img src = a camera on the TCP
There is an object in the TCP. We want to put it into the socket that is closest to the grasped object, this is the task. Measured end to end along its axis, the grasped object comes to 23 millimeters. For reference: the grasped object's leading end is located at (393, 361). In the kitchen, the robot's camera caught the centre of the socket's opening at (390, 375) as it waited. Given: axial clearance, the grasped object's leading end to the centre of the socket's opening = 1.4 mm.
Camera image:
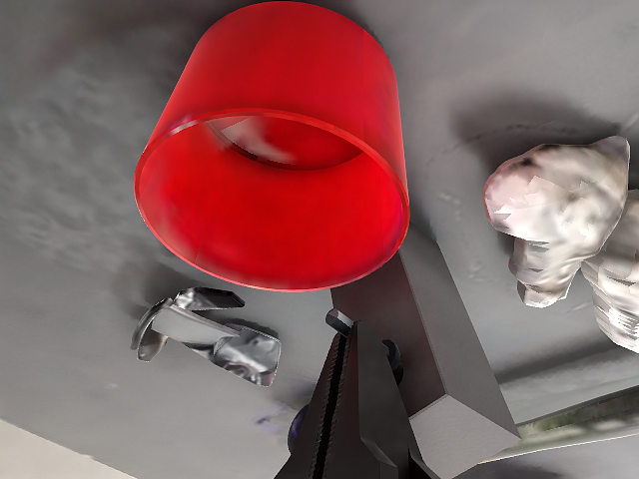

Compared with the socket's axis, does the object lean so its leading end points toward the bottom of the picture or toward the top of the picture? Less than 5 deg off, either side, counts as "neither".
neither
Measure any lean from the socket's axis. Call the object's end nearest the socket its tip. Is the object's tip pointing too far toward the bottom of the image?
Yes
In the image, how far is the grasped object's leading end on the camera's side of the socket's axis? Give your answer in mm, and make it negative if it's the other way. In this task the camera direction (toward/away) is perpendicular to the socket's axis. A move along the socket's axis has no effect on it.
0
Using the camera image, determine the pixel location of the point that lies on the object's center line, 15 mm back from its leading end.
(351, 330)
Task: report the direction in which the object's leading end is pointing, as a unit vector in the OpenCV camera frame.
[0.68, 0.56, 0.48]
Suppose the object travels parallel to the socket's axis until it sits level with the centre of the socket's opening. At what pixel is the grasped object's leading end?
(397, 363)
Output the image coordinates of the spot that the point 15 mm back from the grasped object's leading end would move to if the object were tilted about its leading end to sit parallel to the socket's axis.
(348, 334)
